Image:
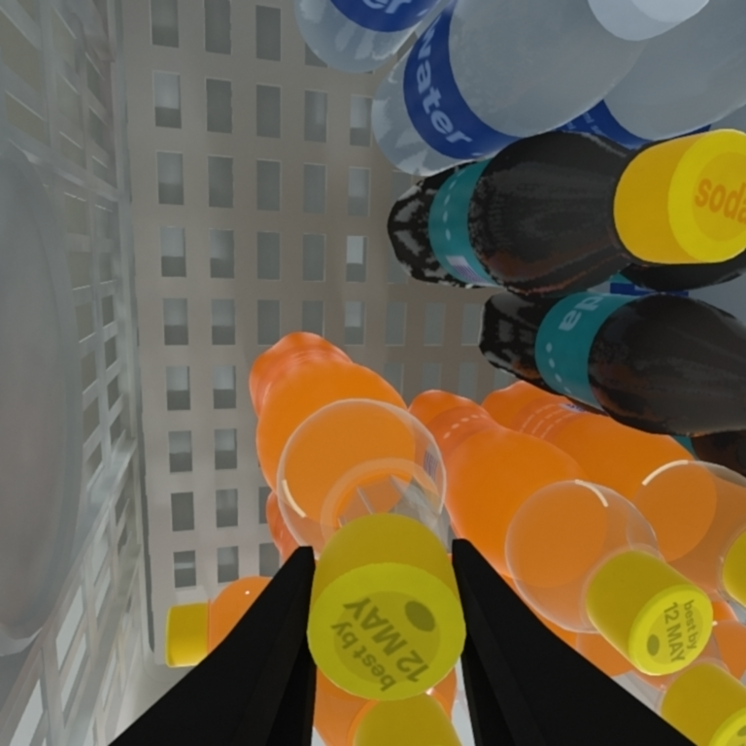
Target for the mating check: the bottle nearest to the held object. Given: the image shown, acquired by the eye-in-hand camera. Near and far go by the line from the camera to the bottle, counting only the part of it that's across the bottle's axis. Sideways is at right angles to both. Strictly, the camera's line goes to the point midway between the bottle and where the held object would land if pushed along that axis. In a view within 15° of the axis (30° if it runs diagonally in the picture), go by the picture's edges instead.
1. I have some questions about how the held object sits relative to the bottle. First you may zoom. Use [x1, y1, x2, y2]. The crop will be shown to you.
[290, 370, 590, 670]
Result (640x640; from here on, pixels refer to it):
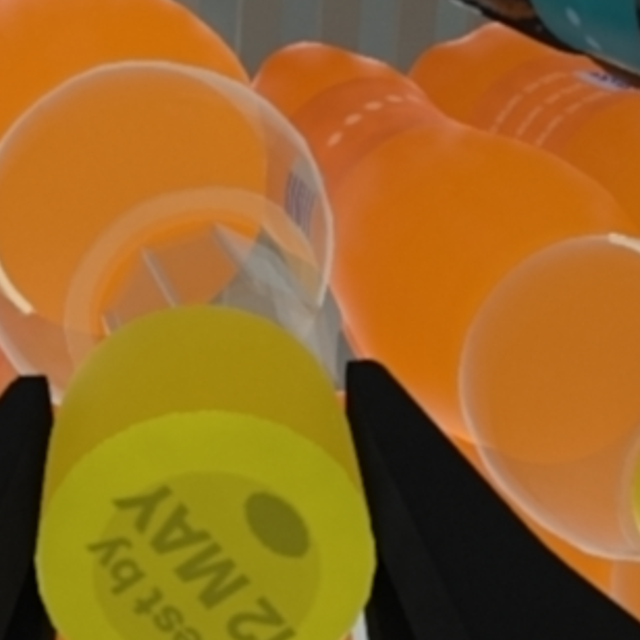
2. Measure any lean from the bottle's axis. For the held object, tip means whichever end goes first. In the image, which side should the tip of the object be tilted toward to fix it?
Left
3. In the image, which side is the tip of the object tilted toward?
Right
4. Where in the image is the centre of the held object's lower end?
(199, 436)
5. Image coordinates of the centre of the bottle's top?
(237, 381)
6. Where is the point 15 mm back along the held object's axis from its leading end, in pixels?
(204, 540)
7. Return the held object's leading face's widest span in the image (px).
288 px
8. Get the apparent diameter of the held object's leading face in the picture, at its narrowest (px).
255 px
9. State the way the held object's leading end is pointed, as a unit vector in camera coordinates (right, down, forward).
[-0.01, -0.22, 0.98]
